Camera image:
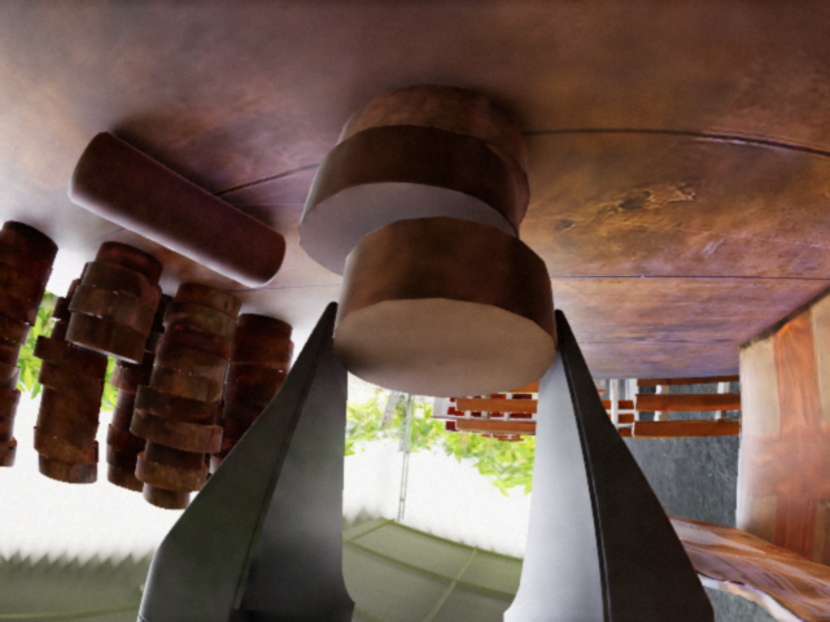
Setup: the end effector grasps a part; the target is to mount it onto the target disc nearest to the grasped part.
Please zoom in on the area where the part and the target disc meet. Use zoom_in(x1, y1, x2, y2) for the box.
zoom_in(200, 70, 710, 580)
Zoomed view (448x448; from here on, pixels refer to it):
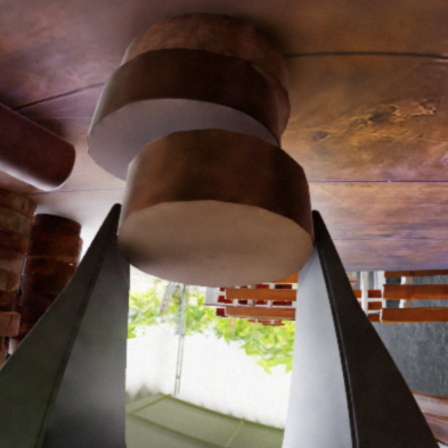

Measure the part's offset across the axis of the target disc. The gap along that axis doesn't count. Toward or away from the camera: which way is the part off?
Toward the camera

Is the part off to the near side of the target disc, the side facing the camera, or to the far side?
near

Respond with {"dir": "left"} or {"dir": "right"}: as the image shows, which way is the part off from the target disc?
{"dir": "right"}

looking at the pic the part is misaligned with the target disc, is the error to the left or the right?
to the right

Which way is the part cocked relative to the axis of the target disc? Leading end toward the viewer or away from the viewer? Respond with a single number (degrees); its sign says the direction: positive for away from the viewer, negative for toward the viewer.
10.4

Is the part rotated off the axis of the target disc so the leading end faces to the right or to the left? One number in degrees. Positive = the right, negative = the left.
-1.0

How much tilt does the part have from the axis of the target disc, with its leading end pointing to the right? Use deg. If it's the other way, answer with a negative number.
-1.0
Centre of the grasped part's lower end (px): [216, 196]
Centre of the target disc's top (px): [186, 162]
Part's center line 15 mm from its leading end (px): [213, 244]
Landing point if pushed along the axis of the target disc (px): [219, 153]
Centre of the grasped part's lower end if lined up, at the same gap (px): [181, 203]
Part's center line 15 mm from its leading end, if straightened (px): [211, 247]
